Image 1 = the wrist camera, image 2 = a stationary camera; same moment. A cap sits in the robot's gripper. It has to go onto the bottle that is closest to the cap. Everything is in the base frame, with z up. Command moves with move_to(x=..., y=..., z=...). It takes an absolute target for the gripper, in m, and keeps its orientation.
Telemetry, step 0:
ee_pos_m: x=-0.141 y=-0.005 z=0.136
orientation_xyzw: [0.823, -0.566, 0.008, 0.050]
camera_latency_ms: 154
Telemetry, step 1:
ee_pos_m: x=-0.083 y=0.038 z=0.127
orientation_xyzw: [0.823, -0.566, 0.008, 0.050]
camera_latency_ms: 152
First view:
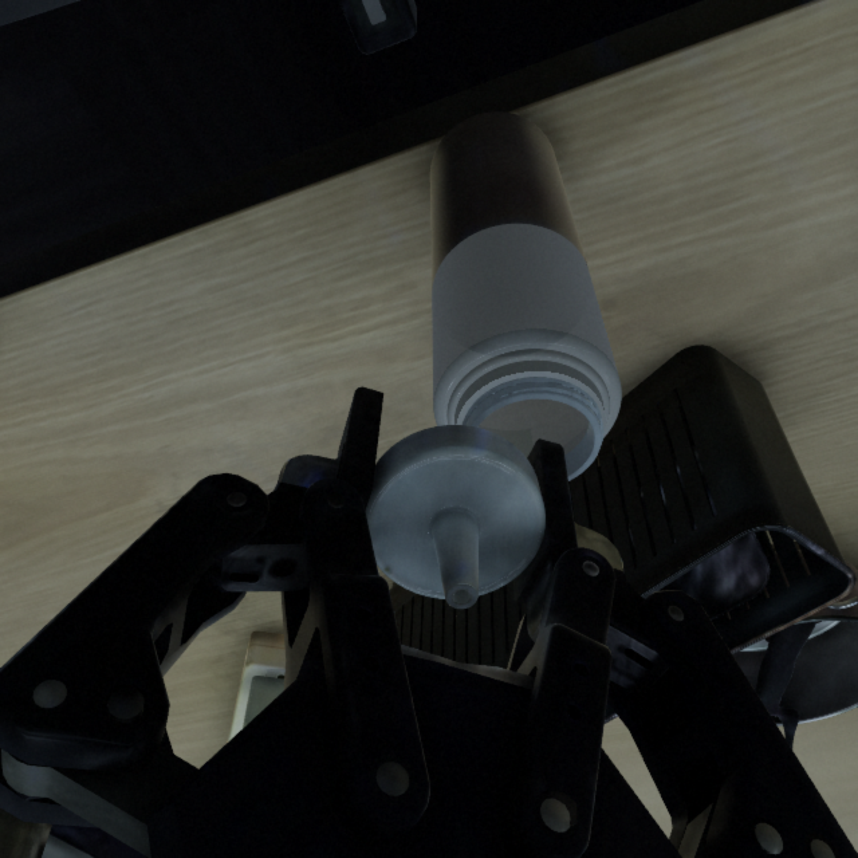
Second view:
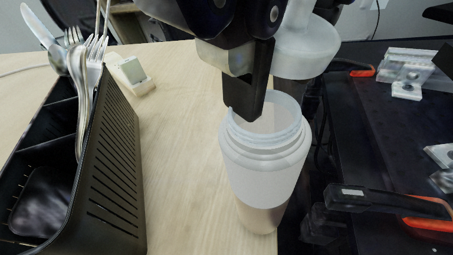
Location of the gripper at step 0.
x=-0.141 y=-0.005 z=0.136
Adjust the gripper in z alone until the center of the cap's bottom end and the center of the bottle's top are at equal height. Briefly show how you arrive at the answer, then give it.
Now at x=-0.083 y=0.038 z=0.127
Move by x=0.000 y=0.000 z=-0.019
x: -0.083 + 0.000 = -0.083
y: 0.038 + 0.000 = 0.038
z: 0.127 - 0.019 = 0.108
Answer: move_to(x=-0.083, y=0.038, z=0.108)
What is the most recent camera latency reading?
152 ms
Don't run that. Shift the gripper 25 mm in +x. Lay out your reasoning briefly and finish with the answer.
Now at x=-0.083 y=0.038 z=0.127
Move by x=0.025 y=0.000 z=0.000
x: -0.083 + 0.025 = -0.058
y: 0.038 + 0.000 = 0.038
z: 0.127 + 0.000 = 0.127
Answer: move_to(x=-0.058, y=0.038, z=0.127)
